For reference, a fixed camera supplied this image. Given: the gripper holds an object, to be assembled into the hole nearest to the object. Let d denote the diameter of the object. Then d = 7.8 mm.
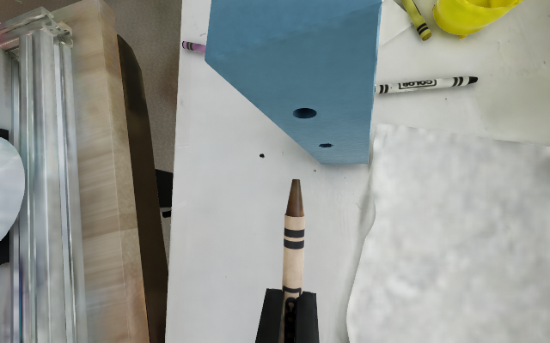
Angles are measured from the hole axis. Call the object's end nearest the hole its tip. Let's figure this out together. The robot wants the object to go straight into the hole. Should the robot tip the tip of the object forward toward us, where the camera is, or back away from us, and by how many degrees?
Back away from us, 7 degrees.
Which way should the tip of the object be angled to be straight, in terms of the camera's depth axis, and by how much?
Away from the camera, 7°
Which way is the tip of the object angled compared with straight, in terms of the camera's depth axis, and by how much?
Toward the camera, 7°
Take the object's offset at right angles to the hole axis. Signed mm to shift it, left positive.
-2 mm
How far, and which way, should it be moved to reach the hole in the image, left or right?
2 mm right
